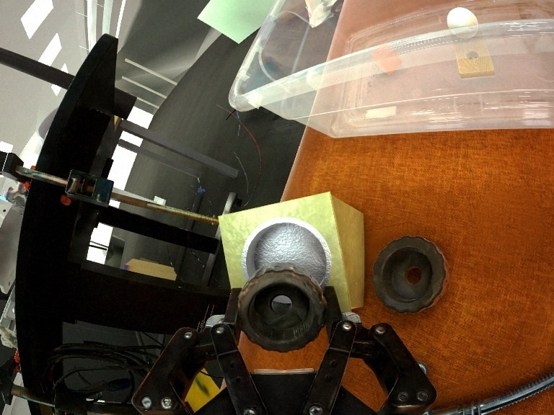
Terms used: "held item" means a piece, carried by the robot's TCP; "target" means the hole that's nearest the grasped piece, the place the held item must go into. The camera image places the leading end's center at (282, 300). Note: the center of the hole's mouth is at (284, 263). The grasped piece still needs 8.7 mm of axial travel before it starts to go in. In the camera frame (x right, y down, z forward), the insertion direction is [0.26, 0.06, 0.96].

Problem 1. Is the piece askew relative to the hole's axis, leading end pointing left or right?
Left
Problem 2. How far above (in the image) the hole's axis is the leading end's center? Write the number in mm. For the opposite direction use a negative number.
-27
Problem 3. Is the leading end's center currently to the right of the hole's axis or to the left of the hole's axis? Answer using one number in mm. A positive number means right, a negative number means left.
0
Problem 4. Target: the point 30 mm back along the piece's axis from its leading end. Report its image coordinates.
(281, 314)
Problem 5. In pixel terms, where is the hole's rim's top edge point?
(284, 222)
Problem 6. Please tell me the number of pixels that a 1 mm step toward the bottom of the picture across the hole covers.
1.3
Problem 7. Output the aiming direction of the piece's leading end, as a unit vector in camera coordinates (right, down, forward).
[0.04, 0.06, 1.00]
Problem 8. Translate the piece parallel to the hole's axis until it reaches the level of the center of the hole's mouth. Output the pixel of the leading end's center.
(284, 296)
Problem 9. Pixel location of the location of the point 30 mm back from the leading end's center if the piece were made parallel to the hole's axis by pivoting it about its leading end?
(270, 313)
